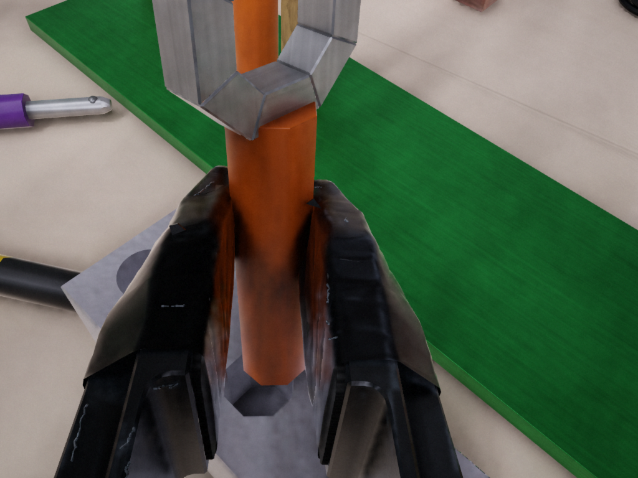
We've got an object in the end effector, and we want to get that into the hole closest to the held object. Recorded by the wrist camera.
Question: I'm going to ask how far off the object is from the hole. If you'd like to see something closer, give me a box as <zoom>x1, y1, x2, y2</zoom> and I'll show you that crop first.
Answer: <zoom>150, 178, 450, 478</zoom>
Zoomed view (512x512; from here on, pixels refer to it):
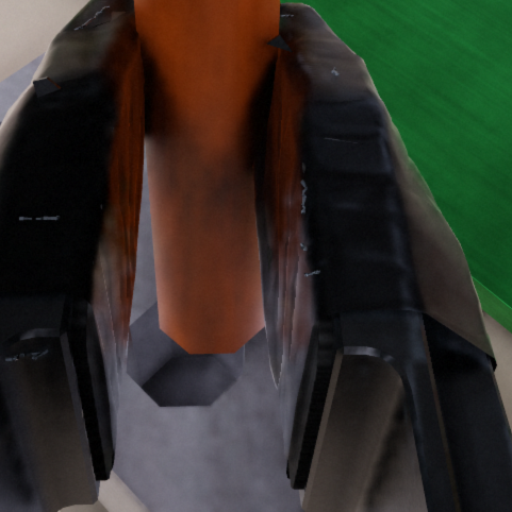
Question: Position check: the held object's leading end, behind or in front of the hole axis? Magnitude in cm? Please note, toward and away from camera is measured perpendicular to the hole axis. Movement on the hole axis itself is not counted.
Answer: Behind, 0.16 cm
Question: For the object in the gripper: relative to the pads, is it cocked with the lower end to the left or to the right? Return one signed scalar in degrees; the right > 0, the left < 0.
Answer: 2
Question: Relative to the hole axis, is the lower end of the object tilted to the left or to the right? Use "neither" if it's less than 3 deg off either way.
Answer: neither
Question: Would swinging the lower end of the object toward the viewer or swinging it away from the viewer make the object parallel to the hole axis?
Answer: Away
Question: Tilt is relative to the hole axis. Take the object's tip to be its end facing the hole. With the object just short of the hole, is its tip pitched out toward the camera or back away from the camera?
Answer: Out toward the camera
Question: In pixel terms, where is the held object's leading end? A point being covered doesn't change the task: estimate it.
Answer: [212, 310]
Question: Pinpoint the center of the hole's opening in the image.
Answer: [186, 348]
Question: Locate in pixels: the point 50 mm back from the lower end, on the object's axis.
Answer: [208, 34]
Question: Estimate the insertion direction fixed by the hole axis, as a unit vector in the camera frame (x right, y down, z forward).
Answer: [-0.06, 0.59, 0.80]
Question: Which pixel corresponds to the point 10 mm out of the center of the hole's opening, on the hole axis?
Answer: [184, 321]
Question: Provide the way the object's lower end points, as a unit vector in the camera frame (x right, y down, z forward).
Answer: [-0.05, 0.76, 0.65]
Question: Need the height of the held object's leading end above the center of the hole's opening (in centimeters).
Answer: 0.96 cm
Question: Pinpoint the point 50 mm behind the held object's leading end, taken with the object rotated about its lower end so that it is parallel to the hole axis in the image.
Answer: [208, 109]
